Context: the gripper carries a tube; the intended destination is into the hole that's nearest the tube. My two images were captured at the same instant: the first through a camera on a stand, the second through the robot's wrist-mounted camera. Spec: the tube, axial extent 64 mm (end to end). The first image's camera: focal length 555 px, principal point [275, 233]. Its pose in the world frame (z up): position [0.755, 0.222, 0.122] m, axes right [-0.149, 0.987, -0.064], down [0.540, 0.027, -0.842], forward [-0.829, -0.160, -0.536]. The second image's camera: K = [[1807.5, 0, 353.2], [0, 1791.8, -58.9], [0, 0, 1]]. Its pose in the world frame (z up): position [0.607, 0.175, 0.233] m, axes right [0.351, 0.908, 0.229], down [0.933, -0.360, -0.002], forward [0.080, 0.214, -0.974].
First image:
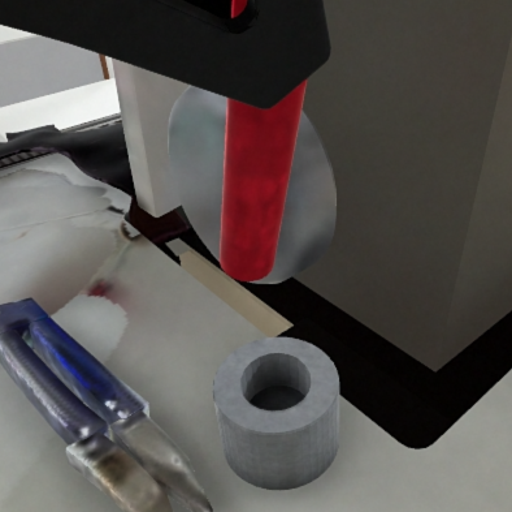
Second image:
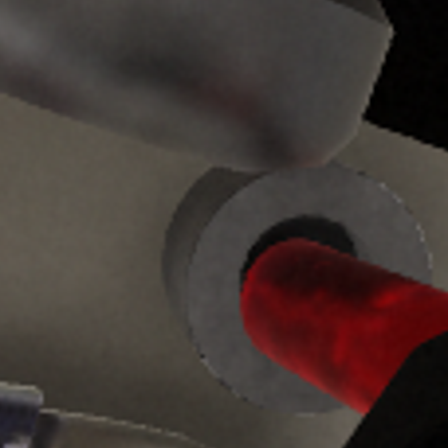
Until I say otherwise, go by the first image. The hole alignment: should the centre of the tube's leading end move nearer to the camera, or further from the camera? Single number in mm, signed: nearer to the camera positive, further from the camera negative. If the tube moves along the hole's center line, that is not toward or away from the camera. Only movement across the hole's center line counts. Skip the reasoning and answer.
8.4

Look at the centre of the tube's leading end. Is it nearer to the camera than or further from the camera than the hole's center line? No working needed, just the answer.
further

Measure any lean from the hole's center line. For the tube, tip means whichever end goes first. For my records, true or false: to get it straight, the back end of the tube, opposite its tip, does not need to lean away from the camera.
False

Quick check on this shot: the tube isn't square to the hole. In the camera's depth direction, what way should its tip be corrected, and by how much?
Toward the camera, 5.5°

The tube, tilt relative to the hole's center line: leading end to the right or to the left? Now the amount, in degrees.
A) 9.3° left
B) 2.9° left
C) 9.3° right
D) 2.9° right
A

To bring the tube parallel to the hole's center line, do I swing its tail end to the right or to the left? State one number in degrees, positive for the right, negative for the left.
-9.3

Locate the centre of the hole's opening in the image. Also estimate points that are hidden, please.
[275, 380]

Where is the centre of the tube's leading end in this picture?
[246, 261]

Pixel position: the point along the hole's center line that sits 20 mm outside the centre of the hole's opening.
[269, 317]

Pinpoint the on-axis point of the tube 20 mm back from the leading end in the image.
[254, 186]

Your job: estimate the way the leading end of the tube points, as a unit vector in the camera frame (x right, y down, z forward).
[-0.11, 0.79, 0.60]

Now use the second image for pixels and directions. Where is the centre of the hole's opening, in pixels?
[311, 289]

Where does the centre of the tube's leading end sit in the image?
[294, 301]

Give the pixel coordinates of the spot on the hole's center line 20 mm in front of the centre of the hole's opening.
[348, 323]

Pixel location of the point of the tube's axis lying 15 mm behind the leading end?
[353, 327]

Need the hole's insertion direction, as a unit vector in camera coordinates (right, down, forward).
[-0.23, 0.00, 0.97]

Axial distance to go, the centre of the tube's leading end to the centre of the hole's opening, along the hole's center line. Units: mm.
29.9 mm

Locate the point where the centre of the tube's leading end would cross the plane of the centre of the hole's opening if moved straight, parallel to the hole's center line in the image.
[245, 253]

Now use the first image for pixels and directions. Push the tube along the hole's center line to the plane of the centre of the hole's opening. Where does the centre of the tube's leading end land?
[257, 357]

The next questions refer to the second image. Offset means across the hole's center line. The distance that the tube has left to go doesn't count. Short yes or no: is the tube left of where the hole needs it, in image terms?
Yes

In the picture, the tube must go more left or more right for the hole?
More right
